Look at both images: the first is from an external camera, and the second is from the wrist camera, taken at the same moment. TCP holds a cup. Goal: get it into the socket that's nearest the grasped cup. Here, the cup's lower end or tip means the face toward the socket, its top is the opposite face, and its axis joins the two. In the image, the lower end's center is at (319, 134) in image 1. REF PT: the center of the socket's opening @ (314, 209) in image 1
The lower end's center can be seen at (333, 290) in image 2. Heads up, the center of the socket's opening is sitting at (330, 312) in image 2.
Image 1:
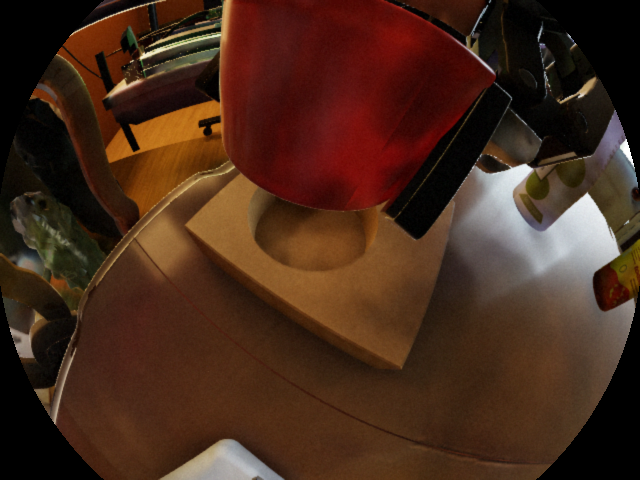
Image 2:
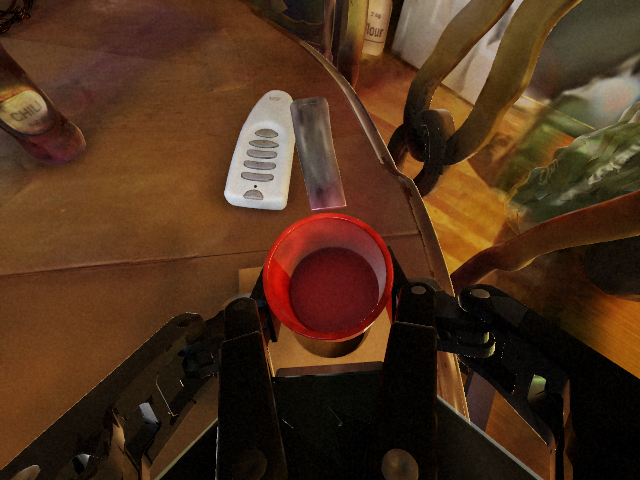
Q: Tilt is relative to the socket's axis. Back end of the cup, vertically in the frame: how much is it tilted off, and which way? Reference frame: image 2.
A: 4°, down

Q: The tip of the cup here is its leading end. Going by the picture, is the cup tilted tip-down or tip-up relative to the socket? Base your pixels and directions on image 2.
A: tip-up

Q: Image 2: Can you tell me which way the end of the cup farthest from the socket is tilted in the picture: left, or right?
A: Left

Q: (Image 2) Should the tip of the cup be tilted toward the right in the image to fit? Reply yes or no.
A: no

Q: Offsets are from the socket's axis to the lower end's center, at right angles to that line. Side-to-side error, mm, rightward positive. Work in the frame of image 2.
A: -1.3 mm

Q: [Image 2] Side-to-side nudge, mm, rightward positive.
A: 1.3 mm
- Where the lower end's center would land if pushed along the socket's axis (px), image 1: (310, 215)
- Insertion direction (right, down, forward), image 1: [-0.09, 0.50, 0.86]
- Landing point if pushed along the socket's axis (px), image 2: (328, 307)
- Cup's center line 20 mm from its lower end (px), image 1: (344, 66)

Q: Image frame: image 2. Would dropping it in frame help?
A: Yes

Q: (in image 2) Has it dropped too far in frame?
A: No
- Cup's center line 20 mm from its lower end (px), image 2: (329, 280)
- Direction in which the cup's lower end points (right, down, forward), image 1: [-0.26, 0.44, 0.86]
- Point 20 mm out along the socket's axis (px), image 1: (318, 171)
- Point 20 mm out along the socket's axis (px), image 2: (333, 304)

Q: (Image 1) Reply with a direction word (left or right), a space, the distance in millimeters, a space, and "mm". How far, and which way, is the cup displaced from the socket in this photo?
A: left 0.9 mm

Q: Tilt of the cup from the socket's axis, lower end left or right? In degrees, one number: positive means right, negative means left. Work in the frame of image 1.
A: -10

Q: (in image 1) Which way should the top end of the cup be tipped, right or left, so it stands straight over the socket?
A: It should be tipped left.
